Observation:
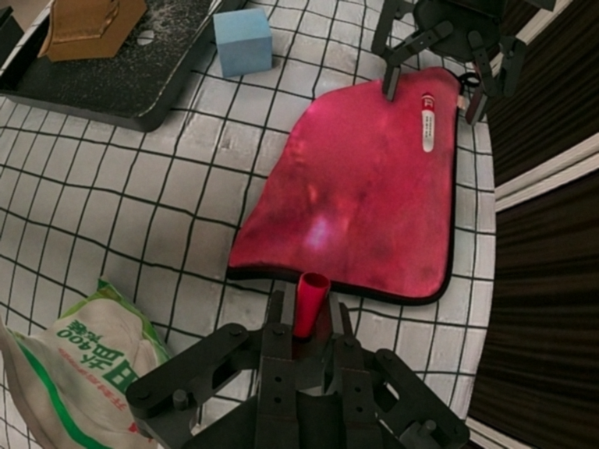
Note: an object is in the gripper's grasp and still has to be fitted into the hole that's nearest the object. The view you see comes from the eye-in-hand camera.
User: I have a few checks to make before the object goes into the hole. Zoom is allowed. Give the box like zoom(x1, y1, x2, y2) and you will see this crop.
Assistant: zoom(240, 240, 360, 360)
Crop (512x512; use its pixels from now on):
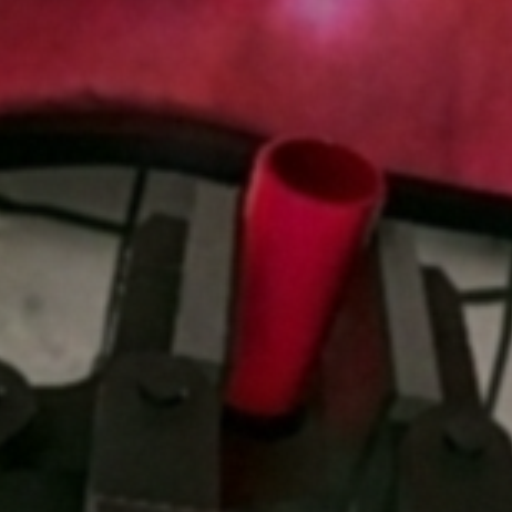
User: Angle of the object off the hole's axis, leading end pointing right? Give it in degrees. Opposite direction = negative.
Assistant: 1
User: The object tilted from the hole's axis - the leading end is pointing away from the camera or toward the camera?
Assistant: Away
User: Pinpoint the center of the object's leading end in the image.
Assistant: [255, 384]
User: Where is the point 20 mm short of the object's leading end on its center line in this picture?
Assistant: [290, 275]
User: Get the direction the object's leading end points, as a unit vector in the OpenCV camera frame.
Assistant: [-0.23, 0.90, 0.36]
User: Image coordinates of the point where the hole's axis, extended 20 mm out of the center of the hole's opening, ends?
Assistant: [290, 286]
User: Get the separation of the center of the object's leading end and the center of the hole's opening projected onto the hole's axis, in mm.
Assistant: 3
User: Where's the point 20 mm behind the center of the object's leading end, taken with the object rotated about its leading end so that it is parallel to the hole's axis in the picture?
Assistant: [295, 266]
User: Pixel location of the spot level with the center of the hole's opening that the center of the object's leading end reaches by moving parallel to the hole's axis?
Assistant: [249, 401]
